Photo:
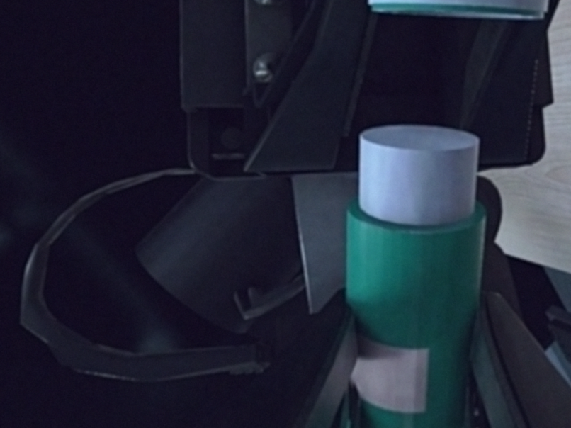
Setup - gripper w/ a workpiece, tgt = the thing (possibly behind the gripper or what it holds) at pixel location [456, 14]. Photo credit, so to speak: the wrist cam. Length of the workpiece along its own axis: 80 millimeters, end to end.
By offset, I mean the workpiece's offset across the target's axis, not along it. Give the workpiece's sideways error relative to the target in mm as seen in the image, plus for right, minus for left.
-4.7 mm
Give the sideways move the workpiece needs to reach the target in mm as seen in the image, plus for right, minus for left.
+4.7 mm
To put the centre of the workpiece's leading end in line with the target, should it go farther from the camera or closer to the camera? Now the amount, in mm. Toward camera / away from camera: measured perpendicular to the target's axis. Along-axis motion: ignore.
Can't tell exactly from this view: probably between 17.0 mm closer and 2.0 mm closer. I'd look again from closer, or from another side.
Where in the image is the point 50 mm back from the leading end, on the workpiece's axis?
(408, 391)
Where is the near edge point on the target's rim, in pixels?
(459, 12)
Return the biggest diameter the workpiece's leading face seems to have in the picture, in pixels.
118 px
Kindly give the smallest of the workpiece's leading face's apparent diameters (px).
24 px
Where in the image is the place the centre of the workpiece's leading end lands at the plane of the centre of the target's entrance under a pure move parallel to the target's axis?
(425, 14)
